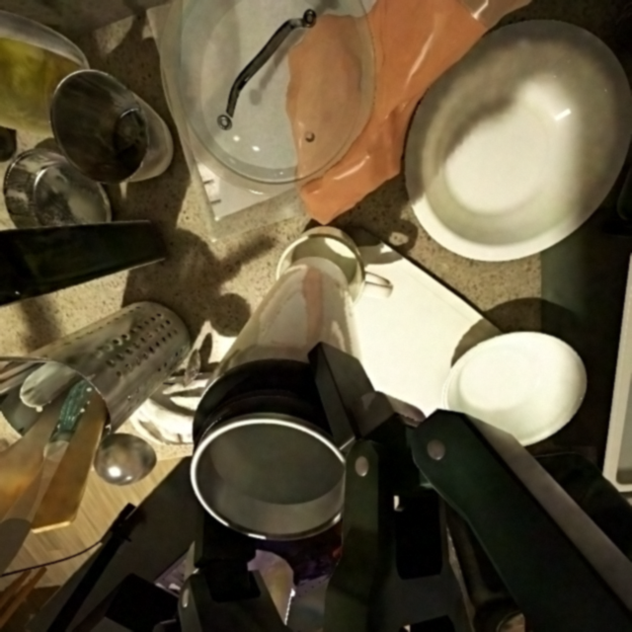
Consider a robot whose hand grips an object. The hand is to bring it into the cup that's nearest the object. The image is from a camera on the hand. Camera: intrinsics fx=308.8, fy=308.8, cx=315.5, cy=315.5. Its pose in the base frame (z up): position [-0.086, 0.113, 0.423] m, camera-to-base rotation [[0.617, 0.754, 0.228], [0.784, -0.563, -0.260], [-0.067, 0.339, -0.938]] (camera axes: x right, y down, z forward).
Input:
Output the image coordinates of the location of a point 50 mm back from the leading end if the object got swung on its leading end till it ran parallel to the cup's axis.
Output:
(308, 307)
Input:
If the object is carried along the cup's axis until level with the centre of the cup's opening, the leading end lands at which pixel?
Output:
(315, 286)
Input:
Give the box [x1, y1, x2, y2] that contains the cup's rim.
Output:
[280, 237, 361, 318]
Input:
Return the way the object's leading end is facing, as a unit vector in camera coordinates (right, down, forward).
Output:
[0.05, -0.36, 0.93]
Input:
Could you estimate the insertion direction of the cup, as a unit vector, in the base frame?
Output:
[0.00, 0.00, -1.00]
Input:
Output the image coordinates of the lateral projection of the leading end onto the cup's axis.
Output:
(319, 284)
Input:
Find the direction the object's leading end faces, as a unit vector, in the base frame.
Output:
[-0.02, 0.00, -1.00]
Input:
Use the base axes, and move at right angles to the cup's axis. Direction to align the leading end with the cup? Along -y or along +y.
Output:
+y
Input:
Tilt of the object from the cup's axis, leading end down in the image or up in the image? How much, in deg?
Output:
up, 1°
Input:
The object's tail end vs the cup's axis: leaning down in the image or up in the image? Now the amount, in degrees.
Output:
down, 1°
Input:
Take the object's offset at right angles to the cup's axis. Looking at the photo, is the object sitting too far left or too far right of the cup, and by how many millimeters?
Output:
Too far left, 6 mm
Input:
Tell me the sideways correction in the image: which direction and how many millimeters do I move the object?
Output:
Right, 6 mm
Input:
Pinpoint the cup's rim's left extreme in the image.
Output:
(279, 278)
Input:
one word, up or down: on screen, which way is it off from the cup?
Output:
down
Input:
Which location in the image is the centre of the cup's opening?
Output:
(320, 279)
